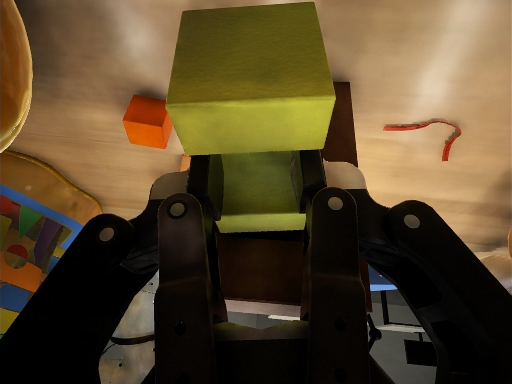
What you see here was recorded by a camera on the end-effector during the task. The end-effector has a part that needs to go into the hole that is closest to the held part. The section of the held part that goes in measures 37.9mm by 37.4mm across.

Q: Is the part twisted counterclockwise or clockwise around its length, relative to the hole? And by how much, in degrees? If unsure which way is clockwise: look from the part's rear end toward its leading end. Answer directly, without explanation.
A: counterclockwise, 6°
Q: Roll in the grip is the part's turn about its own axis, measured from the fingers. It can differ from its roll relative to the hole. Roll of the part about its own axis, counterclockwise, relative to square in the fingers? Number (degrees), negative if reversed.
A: 0
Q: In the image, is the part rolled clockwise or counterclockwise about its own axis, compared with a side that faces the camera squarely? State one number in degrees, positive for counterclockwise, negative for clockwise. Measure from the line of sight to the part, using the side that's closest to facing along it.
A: -3
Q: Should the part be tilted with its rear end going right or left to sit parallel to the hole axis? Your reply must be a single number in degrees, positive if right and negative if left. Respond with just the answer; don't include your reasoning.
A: 0
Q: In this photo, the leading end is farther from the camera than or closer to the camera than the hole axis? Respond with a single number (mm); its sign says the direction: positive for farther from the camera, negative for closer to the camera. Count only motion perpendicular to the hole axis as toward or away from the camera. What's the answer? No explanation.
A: 2
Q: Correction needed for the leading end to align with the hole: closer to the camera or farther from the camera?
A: closer
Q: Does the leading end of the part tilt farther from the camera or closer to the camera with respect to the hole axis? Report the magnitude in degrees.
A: 0°
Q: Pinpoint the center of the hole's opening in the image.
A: (261, 200)
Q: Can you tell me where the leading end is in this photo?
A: (260, 194)
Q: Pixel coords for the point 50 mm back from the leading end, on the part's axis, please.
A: (253, 120)
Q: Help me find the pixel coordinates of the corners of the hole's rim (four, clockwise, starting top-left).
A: (227, 164), (302, 168), (301, 241), (215, 236)
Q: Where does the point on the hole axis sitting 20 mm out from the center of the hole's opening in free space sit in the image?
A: (259, 178)
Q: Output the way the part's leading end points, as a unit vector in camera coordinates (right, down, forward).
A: [0.06, 0.49, 0.87]
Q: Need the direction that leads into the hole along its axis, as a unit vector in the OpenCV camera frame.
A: [0.05, 0.48, 0.87]
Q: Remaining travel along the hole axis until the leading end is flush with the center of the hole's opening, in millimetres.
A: 2 mm
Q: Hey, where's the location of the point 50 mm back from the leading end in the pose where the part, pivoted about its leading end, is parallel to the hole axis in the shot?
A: (254, 121)
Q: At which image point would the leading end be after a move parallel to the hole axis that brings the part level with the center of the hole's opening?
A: (260, 196)
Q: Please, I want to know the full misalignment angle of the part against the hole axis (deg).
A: 1°
